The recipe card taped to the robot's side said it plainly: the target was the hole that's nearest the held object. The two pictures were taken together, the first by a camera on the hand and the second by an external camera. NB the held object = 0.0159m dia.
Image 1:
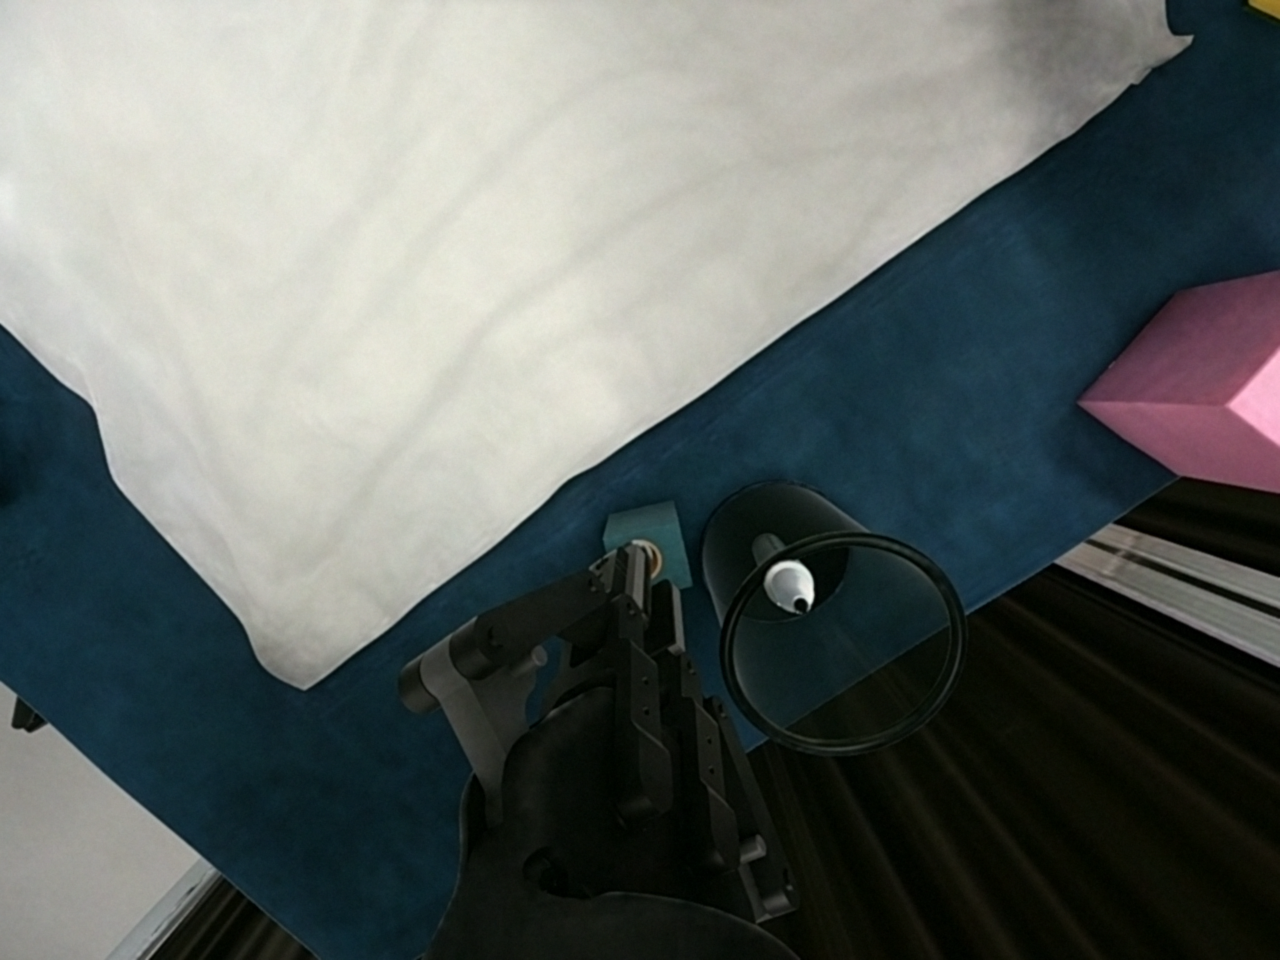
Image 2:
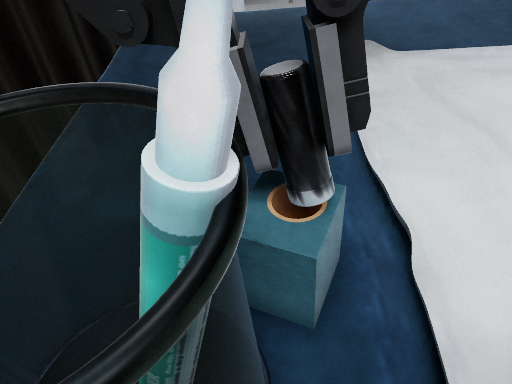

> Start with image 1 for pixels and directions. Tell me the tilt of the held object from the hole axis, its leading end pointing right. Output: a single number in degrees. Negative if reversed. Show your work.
Leading end at (635, 554)
10 mm back along its center line: (634, 568)
If it were straight, that would be at (634, 563)
The difference has a component of 0.1 px left
At about 2.26 px/mm, that's 0.1 / 2.26 = 0.0 mm
Its tail end leans asin(0.0 / 10) = 0° that way
Final answer: 0
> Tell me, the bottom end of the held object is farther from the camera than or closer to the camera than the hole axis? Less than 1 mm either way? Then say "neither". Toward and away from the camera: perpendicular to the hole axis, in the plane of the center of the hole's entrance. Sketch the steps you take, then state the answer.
Image 1: leading end at (635, 554), hole at (638, 561)
Image 2: leading end at (311, 193), hole at (296, 200)
Let g be the gap along the axis, d the offset away from image 1's camera, and s the offset to the right in image 1
s ≈ -1.8 mm
In image 1 it looks -2.9 mm out along the axis: 0.37 g + 0.93 d + 0.01 s = -2.9
In image 2 it looks 2.5 mm out along the axis: 0.73 g + 0.4 d - 0.55 s = 2.5
Solving: g = 4.8 mm, d = -5.0 mm
Final answer: Closer
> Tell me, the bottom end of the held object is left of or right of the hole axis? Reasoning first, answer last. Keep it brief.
Leading end at (635, 554), hole at (638, 561)
Gap along the axis ≈ 4.7 mm
Pushed straight in, it lands at (635, 551)
Its miss has a component of 3.8 px left
Scale that way ≈ 2.12 px/mm
Offset = 3.8 / 2.12 = 1.8 mm
Final answer: Left
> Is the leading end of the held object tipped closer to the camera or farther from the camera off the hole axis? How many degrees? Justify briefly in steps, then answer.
Leading end at (635, 554)
10 mm back along its center line: (634, 568)
If it were straight, that would be at (634, 563)
The difference has a component of 5.2 px farther from the camera
At about 2.13 px/mm, that's 5.2 / 2.13 = 2.4 mm
Its tail end leans asin(2.4 / 10) = 14° that way, so its leading end points closer to the camera
Final answer: 14° closer
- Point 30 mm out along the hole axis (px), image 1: (637, 588)
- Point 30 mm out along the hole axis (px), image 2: (296, 129)
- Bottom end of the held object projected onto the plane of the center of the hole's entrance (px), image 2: (311, 203)
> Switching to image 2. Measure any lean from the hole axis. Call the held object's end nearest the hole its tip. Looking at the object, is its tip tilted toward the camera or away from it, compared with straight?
toward
